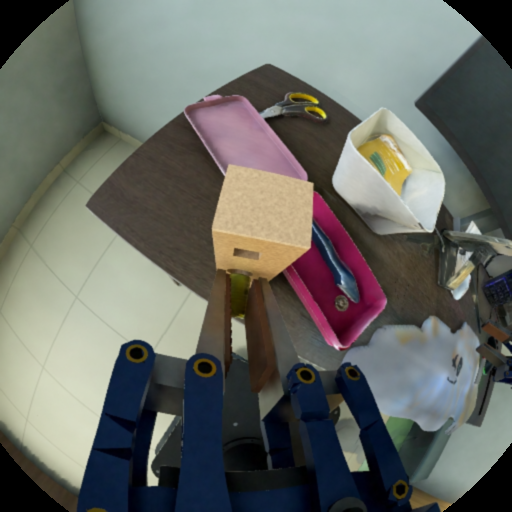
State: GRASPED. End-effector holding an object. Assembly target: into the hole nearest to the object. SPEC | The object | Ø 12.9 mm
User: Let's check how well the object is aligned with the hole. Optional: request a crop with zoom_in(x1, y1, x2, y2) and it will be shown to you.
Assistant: zoom_in(200, 260, 300, 360)
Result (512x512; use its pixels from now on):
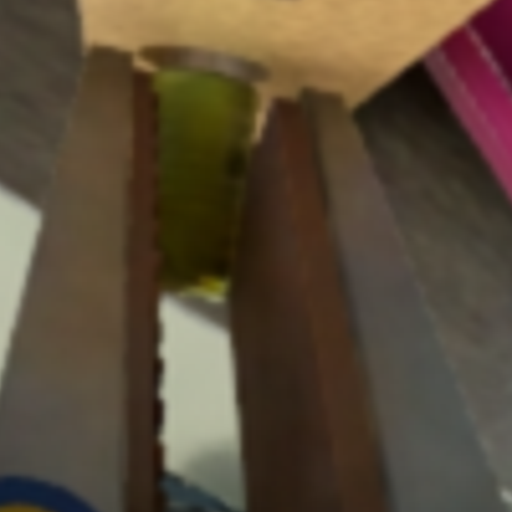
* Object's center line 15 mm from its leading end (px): x=180, y=218

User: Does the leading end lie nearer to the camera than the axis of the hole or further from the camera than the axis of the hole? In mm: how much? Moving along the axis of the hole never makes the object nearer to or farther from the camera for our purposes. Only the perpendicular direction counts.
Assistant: Unclear from this view: somewhere between 10.0 mm nearer and 2.0 mm further. A closer look or another angle would help.
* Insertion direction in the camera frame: [0.15, -0.95, 0.29]
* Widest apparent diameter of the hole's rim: 140 px
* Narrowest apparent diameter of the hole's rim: 29 px
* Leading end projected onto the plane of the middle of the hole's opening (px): x=206, y=61
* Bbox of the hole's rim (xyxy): [136, 45, 273, 82]
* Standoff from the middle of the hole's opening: 2.1 mm
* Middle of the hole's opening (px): x=204, y=64

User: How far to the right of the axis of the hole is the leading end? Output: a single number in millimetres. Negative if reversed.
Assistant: 0.1
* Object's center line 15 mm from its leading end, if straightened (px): x=180, y=218
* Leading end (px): x=203, y=80
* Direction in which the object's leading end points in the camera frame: [0.14, -0.94, 0.30]

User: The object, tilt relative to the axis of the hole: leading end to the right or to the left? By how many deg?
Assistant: 0°
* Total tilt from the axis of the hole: 1°
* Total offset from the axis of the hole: 1.9 mm
